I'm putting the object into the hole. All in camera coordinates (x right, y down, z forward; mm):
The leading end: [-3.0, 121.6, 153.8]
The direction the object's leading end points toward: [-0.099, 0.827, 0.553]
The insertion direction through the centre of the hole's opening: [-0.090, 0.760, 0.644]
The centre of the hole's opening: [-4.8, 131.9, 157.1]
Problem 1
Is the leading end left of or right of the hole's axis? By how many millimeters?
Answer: right, 0.9 mm
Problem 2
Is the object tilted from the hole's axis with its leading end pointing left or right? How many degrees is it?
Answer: left, 1°
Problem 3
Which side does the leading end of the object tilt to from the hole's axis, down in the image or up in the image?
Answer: down
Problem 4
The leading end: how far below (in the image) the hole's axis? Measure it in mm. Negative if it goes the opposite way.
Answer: -4.2
